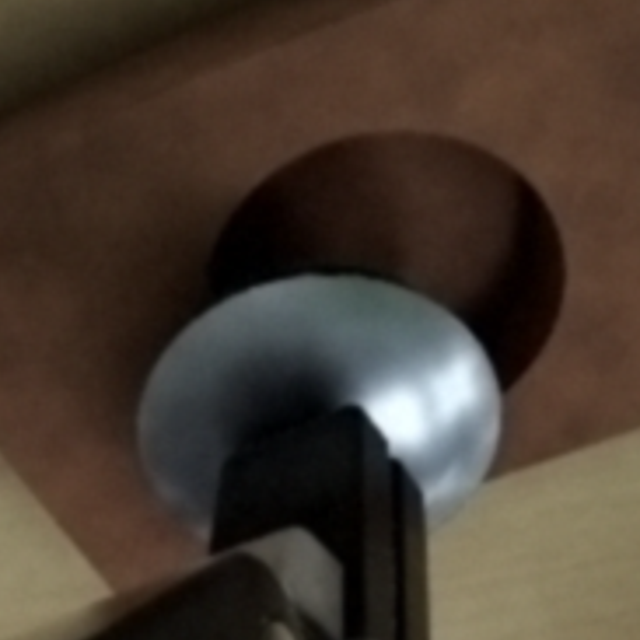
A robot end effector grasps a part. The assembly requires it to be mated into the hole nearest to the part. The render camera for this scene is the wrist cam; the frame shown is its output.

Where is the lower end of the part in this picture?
x=316, y=403
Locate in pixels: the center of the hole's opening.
x=388, y=299
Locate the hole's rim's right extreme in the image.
x=565, y=268
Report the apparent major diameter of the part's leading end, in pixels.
315
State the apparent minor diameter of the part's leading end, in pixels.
257
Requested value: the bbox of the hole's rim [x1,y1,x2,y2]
[205, 131, 565, 438]
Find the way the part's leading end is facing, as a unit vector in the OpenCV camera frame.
[-0.07, -0.62, 0.78]
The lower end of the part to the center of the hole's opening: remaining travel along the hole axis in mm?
6.0 mm
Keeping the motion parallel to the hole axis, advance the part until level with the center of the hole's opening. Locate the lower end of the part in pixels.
x=313, y=378
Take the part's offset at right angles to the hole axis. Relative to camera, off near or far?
Far
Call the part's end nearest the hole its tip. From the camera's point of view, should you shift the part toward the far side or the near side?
The near side
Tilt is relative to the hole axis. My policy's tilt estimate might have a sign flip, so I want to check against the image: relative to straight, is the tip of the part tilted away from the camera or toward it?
The tip is tilted away from the camera.
